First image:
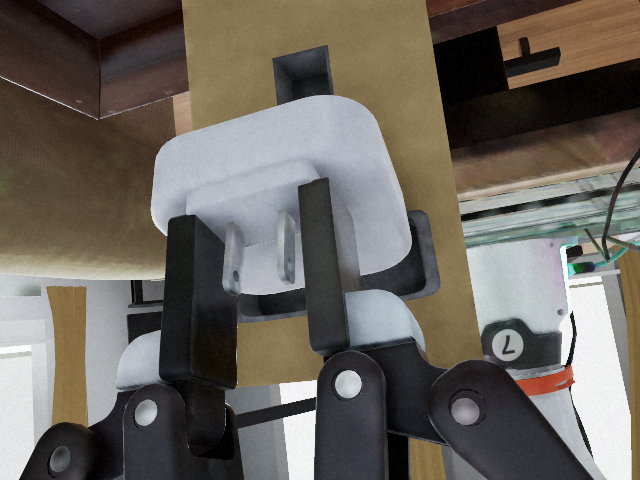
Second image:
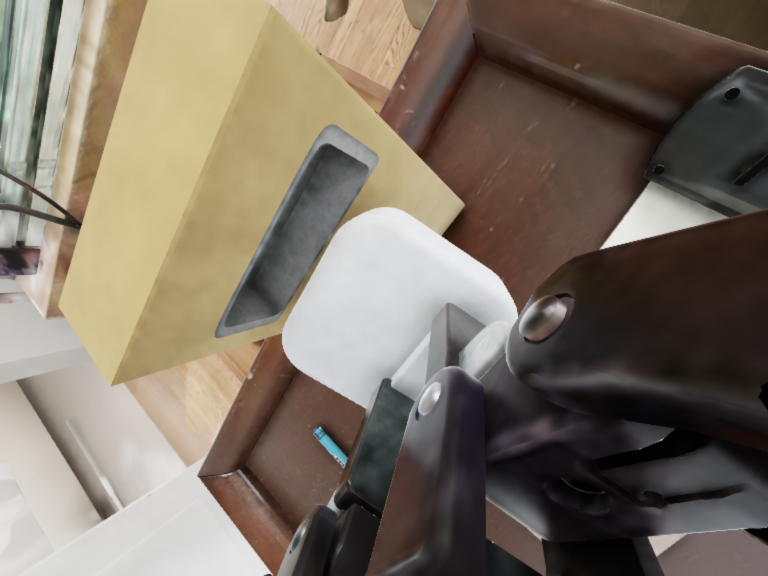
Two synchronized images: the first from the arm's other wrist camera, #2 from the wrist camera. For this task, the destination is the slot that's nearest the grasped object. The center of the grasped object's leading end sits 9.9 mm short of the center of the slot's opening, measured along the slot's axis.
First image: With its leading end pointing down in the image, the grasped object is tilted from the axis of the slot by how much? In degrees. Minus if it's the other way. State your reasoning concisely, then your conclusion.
Leading end at (322, 255)
50 mm back along its center line: (257, 171)
If it were straight, that would be at (267, 235)
The difference has a component of 67.8 px up in the image
At about 4.18 px/mm, that's 67.8 / 4.18 = 16.2 mm
Its tail end leans asin(16.2 / 50) = 19° that way, so its leading end points down in the image
Answer: 19

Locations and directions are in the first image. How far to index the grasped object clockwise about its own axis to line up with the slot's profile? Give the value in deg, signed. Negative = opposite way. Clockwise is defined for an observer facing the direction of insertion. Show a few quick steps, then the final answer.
Across its leading end, its midline runs from (259, 268) to (389, 242)
Matched to the slot, that would run from (259, 266) to (389, 244)
So it's rolled about 2° counterclockwise
Answer: 2

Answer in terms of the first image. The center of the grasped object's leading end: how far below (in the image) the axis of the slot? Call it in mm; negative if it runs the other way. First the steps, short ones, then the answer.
Leading end at (322, 255), slot at (325, 268)
Gap along the axis ≈ 9.9 mm
Pushed straight in, it lands at (329, 258)
Its miss has a component of 10.2 px up in the image
Scale that way ≈ 2.93 px/mm
Offset = 10.2 / 2.93 = 3.5 mm
Answer: -3.5
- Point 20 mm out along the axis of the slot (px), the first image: (309, 264)
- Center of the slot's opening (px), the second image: (294, 248)
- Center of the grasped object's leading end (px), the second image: (318, 272)
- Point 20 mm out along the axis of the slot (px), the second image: (337, 289)
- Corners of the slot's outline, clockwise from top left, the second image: (322, 137), (371, 168), (278, 315), (216, 330)
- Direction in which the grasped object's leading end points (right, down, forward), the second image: [-0.83, -0.56, -0.05]
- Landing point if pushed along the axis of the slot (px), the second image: (298, 253)

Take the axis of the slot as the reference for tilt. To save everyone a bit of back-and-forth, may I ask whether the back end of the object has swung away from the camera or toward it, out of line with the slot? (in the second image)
Away

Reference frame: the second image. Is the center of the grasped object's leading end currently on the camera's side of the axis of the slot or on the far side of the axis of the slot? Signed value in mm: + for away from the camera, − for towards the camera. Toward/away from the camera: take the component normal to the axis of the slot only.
3.8
